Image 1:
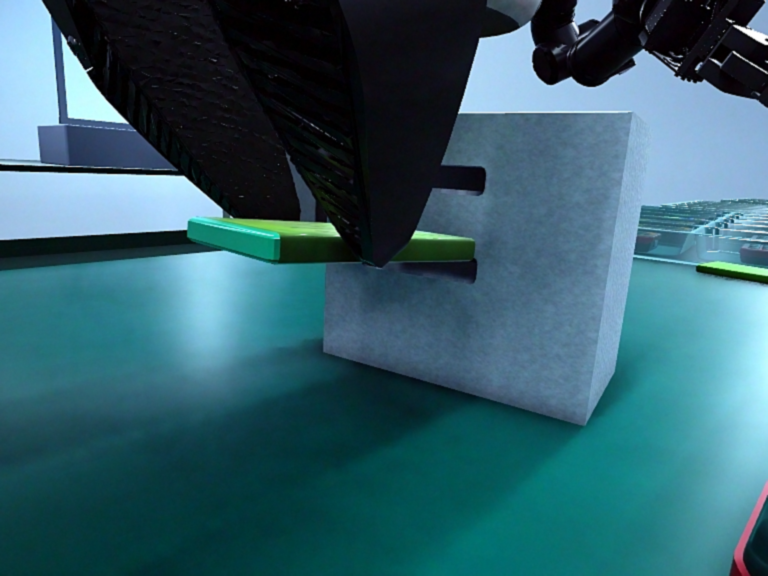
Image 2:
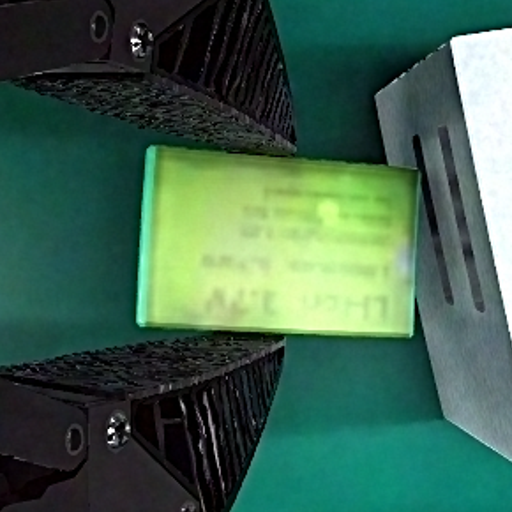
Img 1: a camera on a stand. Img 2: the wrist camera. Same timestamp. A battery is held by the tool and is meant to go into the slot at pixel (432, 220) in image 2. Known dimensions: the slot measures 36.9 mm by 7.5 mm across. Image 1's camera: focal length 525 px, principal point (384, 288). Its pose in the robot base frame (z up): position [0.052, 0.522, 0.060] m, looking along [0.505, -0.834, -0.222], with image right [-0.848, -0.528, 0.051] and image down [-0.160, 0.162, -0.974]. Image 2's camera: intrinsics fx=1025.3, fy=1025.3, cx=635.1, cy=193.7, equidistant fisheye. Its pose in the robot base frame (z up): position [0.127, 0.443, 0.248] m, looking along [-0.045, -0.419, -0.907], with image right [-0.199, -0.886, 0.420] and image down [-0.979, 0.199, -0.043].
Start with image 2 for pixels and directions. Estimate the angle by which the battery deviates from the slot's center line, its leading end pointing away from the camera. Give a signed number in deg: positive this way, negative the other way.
5

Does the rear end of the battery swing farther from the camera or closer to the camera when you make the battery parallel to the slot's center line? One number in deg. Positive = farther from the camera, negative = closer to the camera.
5

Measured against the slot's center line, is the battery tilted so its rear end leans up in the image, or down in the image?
up

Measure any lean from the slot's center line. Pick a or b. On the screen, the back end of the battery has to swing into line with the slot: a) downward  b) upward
a

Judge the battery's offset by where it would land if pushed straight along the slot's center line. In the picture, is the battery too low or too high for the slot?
It's too low in the picture.

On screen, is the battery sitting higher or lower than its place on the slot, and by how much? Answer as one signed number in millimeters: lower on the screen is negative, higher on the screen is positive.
-6.0 mm

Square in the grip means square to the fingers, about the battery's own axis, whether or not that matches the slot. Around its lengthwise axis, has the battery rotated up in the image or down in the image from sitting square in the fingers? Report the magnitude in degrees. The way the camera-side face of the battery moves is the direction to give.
up, 1 degree

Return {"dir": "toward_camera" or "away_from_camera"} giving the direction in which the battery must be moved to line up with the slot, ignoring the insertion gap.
{"dir": "away_from_camera"}

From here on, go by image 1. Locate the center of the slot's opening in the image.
(415, 262)

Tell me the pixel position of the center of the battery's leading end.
(423, 241)

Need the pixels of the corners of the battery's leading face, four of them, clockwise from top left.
(380, 225), (478, 239), (475, 262), (378, 244)

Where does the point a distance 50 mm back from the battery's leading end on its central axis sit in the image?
(251, 238)

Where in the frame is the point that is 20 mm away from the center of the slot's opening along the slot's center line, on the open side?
(377, 271)

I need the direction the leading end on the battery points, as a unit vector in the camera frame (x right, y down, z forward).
[0.73, -0.05, 0.68]

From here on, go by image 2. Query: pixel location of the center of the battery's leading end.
(414, 253)

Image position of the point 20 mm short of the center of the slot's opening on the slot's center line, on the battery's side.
(342, 240)

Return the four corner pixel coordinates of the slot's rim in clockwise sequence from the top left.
(411, 136), (418, 133), (454, 305), (446, 303)

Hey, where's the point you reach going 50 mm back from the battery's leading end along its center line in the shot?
(170, 237)

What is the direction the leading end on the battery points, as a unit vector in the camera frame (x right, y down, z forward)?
[0.88, 0.08, 0.48]

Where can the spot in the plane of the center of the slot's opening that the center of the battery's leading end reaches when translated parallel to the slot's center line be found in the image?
(445, 246)

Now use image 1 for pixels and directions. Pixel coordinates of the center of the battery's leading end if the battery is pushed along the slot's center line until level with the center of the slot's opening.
(435, 239)

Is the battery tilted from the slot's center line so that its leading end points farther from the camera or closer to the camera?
closer

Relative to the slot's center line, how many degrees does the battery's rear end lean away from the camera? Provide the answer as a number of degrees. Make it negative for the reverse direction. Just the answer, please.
14

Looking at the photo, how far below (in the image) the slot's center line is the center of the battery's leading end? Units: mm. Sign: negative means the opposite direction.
-4.8
